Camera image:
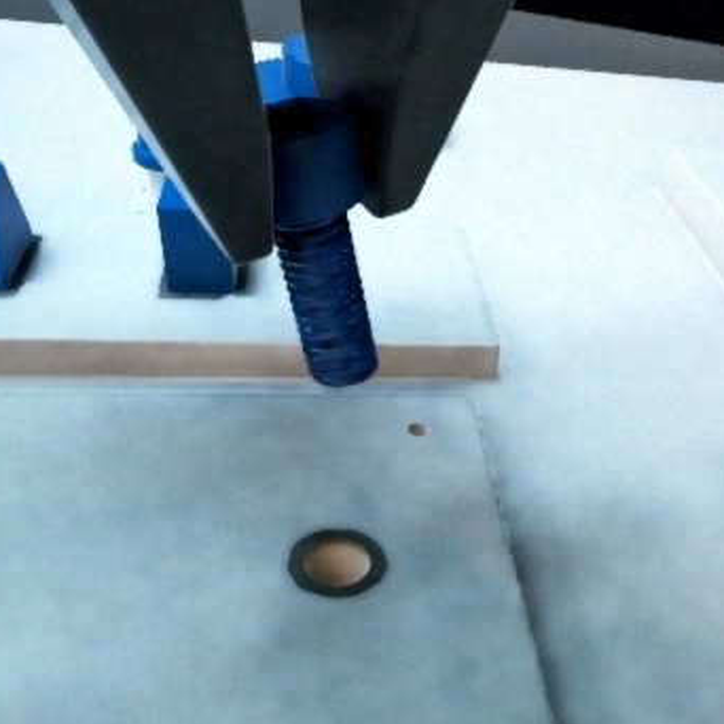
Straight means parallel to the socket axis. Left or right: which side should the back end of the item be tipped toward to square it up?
Right
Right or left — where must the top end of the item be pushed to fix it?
It must be pushed to the right.
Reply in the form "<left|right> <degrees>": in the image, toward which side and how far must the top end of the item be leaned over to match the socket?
right 11.3
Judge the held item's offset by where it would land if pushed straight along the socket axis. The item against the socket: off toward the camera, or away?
away
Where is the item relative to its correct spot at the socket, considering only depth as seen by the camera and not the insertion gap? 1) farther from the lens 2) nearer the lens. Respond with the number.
1
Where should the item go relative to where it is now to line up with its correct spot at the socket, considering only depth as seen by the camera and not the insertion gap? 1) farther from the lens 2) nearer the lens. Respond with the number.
2
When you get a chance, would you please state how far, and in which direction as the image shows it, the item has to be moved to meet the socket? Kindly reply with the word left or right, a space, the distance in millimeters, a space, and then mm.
left 0.7 mm
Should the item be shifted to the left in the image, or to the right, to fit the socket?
It should be shifted to the left.
